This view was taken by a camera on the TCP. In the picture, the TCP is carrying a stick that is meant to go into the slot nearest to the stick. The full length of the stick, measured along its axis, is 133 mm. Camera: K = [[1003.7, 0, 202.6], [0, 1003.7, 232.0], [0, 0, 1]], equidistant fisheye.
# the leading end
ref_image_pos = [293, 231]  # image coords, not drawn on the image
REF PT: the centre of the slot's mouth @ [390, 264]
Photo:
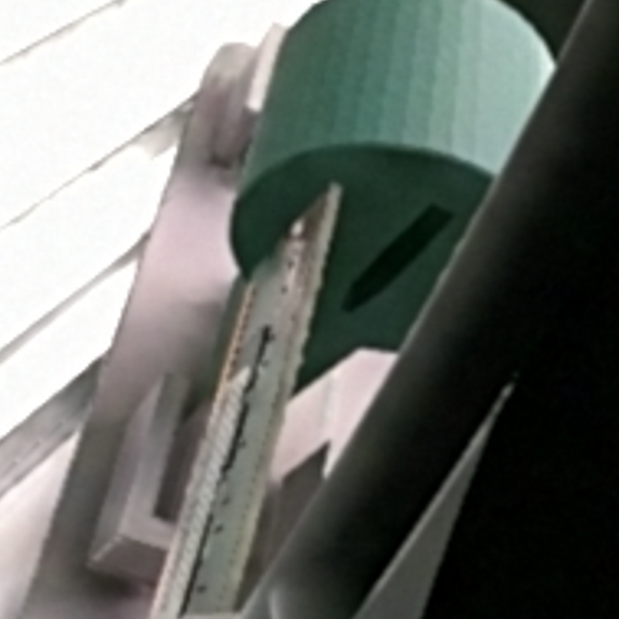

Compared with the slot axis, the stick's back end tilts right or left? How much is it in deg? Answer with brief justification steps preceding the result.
Leading end at [293, 231]
50 mm back along its center line: [207, 541]
If it were straight, that would be at [220, 533]
The difference has a component of 13.4 px left
At about 7.74 px/mm, that's 13.4 / 7.74 = 1.7 mm
Its back end leans asin(1.7 / 50) = 2° that way, so its leading end points right
=> Left, 2 degrees

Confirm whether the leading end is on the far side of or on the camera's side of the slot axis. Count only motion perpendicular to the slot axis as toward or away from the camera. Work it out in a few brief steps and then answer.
Leading end at [293, 231], slot at [390, 264]
Gap along the axis ≈ 2.4 mm
Pushed straight in, it lands at [296, 220]
Its miss has a component of 25.4 px towards the camera
Scale that way ≈ 3.97 px/mm
Offset = 25.4 / 3.97 = 6.4 mm
=> Camera's side

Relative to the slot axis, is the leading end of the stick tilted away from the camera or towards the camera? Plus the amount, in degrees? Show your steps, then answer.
Leading end at [293, 231]
50 mm back along its center line: [207, 541]
If it were straight, that would be at [220, 533]
The difference has a component of 13.2 px away from the camera
At about 2.71 px/mm, that's 13.2 / 2.71 = 4.9 mm
Its back end leans asin(4.9 / 50) = 6° that way, so its leading end points towards the camera
=> Towards, 6 degrees
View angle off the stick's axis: 57 degrees
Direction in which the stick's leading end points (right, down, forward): [0.27, -0.81, 0.52]
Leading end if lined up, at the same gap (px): [388, 275]
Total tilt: 6 degrees
